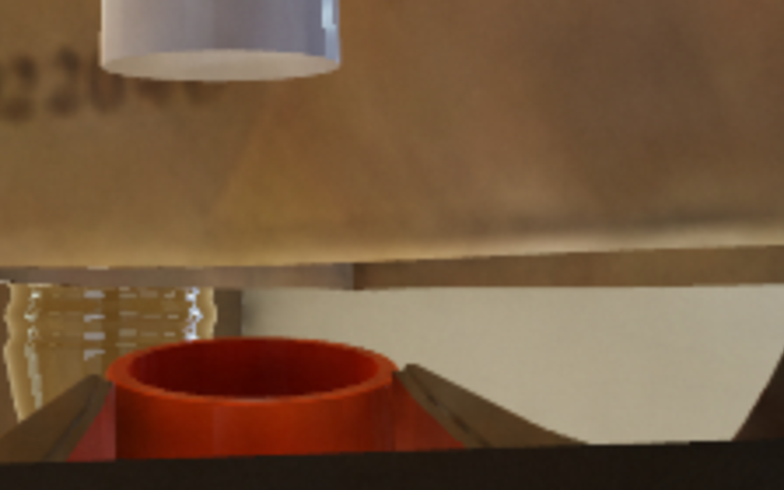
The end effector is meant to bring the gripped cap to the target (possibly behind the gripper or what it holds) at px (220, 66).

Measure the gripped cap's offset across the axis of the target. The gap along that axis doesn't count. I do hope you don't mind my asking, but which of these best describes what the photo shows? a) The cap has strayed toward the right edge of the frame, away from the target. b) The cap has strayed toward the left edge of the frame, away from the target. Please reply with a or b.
a

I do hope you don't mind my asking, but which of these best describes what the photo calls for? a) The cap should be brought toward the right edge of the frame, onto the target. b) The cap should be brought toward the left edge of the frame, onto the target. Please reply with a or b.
b

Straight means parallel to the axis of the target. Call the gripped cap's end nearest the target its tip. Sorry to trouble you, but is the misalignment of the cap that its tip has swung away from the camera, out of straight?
No

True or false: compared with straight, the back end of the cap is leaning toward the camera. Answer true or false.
false

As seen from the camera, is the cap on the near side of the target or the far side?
far

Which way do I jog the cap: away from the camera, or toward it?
toward
